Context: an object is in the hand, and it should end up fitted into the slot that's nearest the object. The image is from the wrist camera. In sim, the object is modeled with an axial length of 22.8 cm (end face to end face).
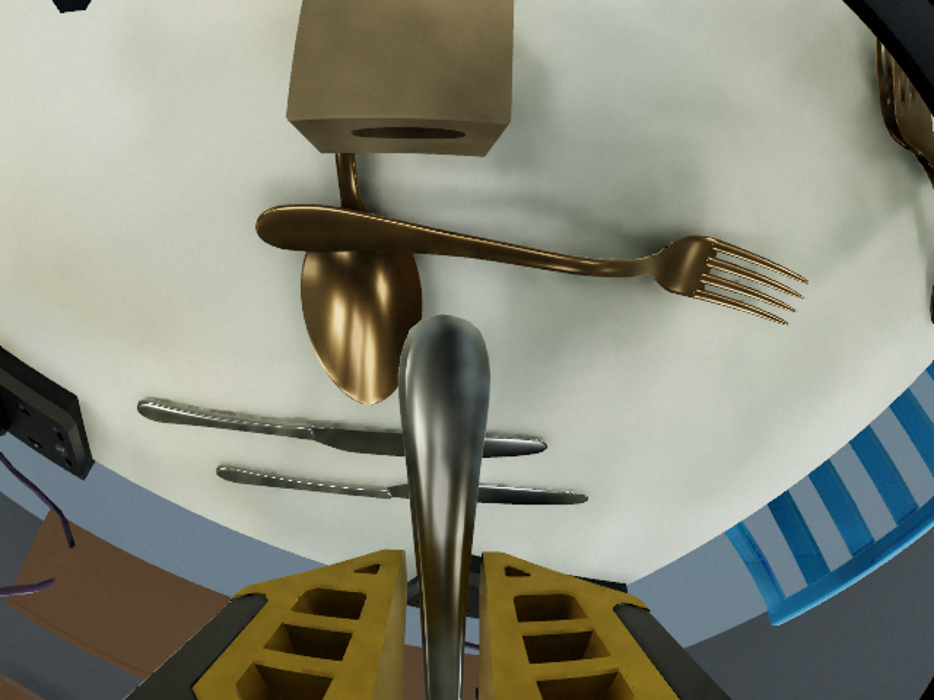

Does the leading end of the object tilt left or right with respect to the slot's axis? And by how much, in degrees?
Right, 0.4 deg
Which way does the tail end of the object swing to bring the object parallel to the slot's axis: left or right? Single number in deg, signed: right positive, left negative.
+0.4
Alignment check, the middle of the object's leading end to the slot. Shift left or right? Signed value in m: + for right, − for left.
-0.0081
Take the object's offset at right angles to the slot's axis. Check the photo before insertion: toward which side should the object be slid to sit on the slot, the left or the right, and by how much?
The left, 8.1 mm
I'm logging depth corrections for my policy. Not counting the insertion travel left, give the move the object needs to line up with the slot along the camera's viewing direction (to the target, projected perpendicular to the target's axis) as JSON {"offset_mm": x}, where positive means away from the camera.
{"offset_mm": -4.9}
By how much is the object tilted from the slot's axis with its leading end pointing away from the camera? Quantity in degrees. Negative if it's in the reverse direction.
+11.3
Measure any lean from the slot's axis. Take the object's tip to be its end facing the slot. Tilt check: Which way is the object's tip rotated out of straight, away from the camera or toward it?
The tip is rotated 11.3° away from the camera.
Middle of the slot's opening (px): (407, 133)
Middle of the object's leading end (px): (446, 313)
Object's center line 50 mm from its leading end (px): (440, 563)
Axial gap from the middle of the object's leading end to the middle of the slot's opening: 0.0318 m
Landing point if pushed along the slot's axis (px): (453, 141)
